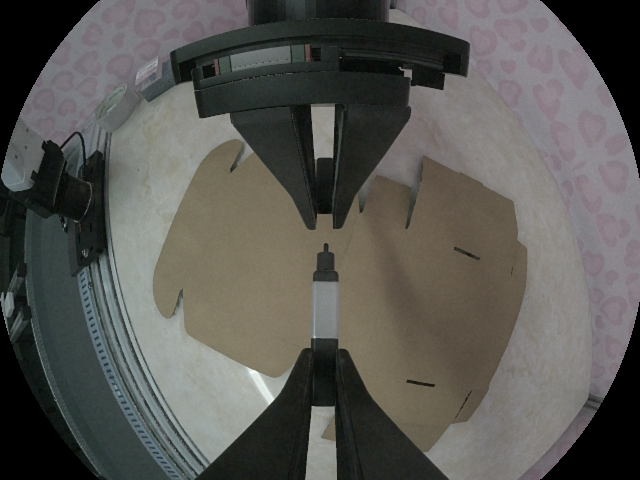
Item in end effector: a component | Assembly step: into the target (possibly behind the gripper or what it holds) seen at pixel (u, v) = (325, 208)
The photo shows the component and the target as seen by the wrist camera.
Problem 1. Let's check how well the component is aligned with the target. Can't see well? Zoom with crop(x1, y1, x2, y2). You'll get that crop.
crop(250, 140, 440, 330)
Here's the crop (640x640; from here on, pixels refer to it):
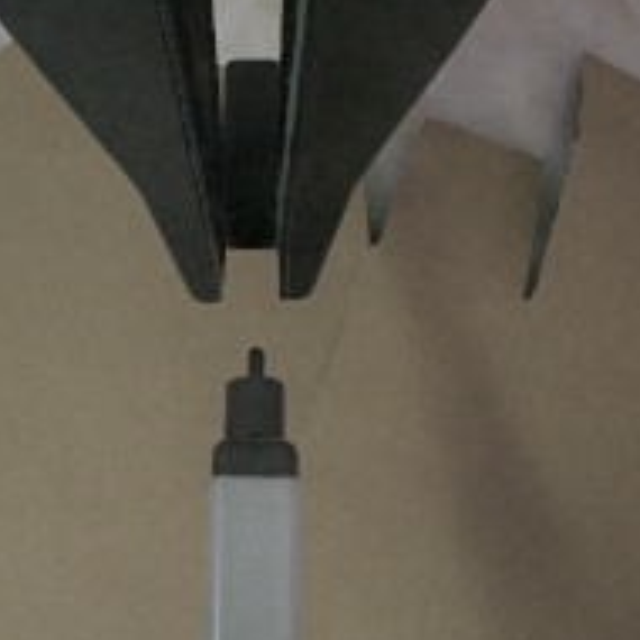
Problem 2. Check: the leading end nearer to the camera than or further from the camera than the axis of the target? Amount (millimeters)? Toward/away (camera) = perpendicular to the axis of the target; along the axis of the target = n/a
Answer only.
nearer, 6.9 mm
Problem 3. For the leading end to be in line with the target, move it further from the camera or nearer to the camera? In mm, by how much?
further, 6.9 mm
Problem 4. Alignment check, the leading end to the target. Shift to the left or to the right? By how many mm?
left, 0.8 mm
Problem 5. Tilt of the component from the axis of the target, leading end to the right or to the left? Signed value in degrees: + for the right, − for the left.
0.2
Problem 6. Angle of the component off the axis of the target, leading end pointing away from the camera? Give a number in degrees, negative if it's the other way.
-1.1
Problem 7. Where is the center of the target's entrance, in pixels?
(252, 230)
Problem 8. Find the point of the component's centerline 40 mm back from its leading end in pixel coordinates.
(252, 601)
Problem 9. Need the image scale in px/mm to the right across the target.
5.4
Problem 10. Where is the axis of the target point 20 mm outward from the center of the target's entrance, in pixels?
(251, 325)
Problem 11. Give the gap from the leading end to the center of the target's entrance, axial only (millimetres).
27.6 mm
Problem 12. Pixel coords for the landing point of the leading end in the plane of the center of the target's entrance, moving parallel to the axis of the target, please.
(257, 208)
